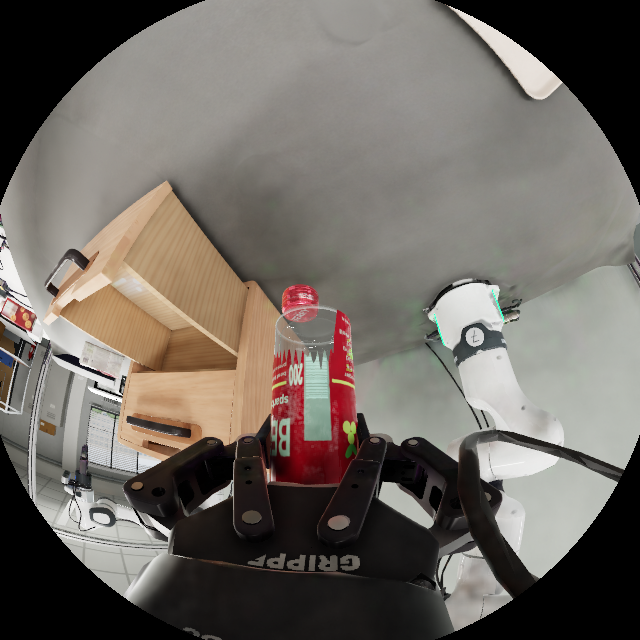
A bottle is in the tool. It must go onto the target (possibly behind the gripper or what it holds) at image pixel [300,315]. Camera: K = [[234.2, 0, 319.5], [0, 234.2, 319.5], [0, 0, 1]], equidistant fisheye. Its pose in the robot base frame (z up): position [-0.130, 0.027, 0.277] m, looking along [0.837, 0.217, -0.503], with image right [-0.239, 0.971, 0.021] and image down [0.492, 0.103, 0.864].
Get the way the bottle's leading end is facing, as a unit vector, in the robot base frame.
[0.05, 0.01, -1.00]
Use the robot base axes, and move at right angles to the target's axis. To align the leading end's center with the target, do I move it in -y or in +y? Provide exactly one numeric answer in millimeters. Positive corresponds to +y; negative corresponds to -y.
-9.2
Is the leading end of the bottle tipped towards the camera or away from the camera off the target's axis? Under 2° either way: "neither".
away
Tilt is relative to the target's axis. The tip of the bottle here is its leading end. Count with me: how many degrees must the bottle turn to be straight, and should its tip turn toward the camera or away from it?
3 degrees, toward the camera.
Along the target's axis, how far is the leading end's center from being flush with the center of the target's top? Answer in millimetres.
6.5 mm
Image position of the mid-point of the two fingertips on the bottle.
(316, 424)
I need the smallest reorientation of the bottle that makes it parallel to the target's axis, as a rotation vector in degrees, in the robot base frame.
[-1, 3, 0]
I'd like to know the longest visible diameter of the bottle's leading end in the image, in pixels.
68 px
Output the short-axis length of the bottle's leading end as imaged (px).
37 px
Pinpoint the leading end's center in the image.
(312, 322)
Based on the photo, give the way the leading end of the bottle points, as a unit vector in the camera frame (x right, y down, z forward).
[-0.02, -0.84, 0.54]
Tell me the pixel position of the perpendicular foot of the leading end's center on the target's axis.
(299, 322)
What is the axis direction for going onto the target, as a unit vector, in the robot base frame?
[0.00, 0.00, -1.00]
